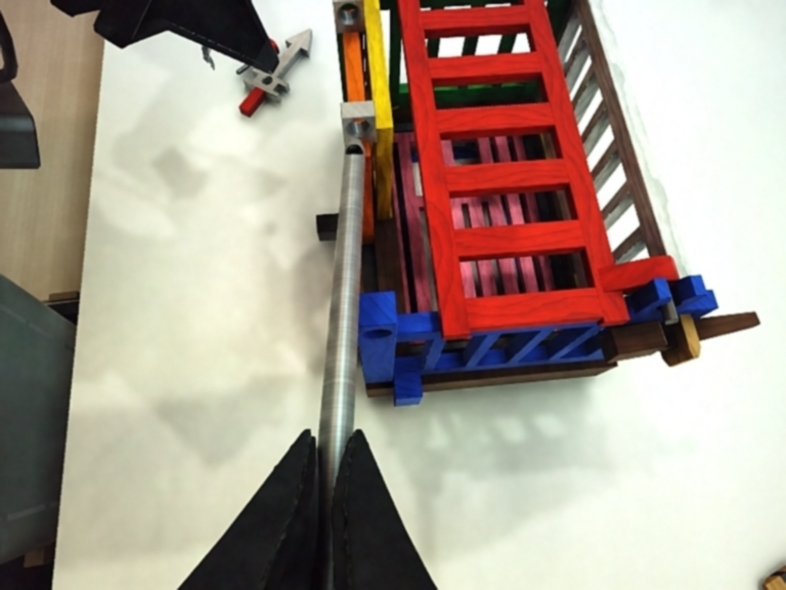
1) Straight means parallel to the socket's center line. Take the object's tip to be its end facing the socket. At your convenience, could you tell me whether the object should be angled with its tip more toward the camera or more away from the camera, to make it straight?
Toward
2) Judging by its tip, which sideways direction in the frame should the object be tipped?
Left
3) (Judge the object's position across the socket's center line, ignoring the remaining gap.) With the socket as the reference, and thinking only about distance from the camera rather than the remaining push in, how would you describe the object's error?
Closer to the camera than the target
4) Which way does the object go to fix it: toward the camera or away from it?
Away from the camera, 11.6 mm.
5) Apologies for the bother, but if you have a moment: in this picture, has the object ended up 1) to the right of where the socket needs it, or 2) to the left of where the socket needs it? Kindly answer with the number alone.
2
